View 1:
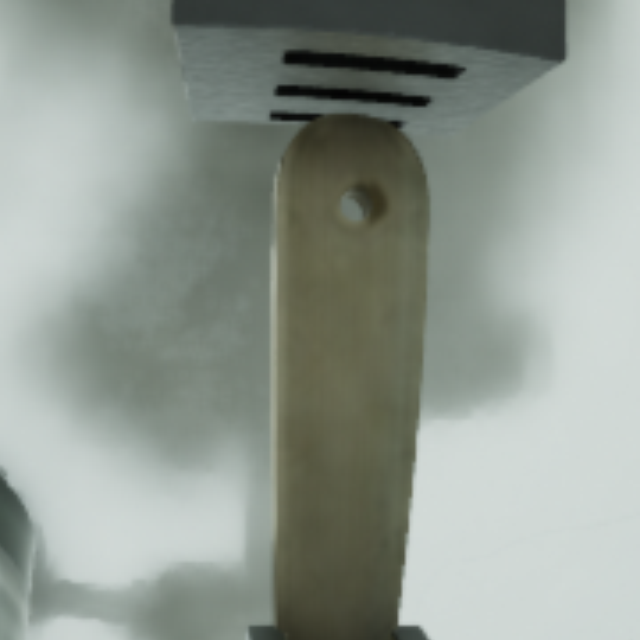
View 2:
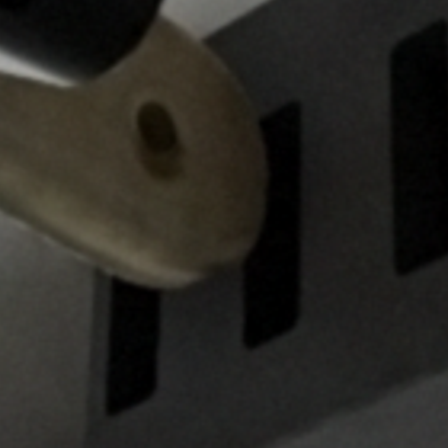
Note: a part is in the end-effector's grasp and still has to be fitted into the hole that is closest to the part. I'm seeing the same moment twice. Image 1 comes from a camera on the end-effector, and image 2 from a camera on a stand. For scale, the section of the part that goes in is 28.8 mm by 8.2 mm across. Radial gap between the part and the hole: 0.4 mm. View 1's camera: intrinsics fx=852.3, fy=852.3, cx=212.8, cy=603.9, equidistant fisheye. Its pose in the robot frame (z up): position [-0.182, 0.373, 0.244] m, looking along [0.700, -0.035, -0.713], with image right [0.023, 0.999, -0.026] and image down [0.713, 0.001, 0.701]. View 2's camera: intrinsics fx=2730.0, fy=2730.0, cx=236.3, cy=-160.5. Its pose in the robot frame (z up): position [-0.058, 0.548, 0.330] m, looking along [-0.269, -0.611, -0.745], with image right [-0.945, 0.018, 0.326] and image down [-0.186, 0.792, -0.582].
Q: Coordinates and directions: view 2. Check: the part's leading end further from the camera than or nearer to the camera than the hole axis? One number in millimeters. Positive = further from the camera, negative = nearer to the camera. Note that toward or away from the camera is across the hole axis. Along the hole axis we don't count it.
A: 0
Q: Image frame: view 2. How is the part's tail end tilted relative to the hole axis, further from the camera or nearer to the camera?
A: nearer
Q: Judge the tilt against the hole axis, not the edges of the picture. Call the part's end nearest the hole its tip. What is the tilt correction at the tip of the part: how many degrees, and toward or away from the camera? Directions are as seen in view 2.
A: 4° toward the camera
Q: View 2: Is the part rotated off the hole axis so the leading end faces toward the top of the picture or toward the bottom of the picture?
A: down
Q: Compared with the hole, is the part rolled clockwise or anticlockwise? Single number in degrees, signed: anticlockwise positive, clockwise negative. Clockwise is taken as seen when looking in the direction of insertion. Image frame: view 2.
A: -4
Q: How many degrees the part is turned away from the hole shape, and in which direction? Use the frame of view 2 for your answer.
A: 4° clockwise
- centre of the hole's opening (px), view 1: (353, 95)
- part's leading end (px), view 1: (352, 117)
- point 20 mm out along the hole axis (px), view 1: (350, 194)
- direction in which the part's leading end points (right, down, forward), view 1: [0.02, -0.96, -0.28]
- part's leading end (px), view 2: (244, 205)
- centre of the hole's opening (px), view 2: (272, 222)
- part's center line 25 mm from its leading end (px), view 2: (86, 114)
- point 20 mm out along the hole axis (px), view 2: (139, 155)
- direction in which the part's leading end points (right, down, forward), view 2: [0.68, 0.46, 0.57]
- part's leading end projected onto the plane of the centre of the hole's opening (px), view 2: (274, 220)
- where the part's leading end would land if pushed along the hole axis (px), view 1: (352, 94)
